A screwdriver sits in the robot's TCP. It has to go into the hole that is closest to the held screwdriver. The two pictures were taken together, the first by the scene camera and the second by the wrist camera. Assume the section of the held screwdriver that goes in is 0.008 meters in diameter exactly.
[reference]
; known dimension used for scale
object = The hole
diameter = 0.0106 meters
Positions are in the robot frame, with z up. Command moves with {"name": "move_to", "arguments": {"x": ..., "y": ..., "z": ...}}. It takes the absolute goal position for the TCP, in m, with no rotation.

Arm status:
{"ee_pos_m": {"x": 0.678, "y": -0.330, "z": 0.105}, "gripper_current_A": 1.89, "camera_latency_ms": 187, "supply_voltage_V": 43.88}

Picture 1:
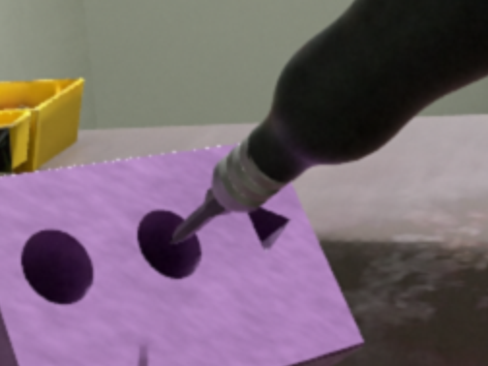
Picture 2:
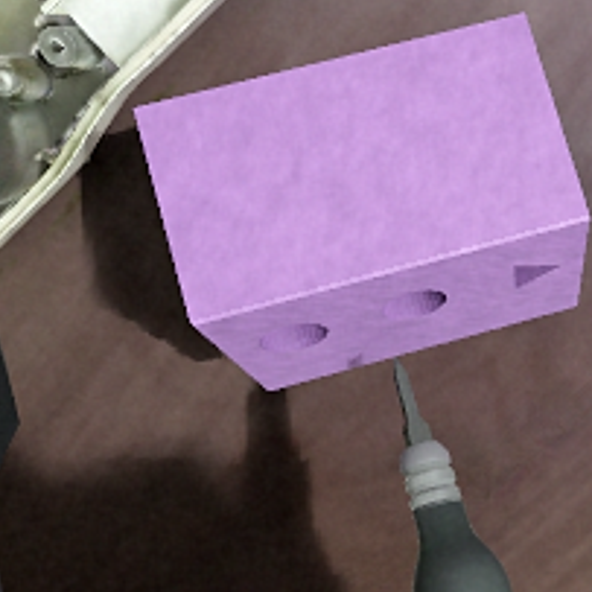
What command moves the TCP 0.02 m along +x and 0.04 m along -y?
{"name": "move_to", "arguments": {"x": 0.698, "y": -0.370, "z": 0.105}}
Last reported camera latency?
187 ms
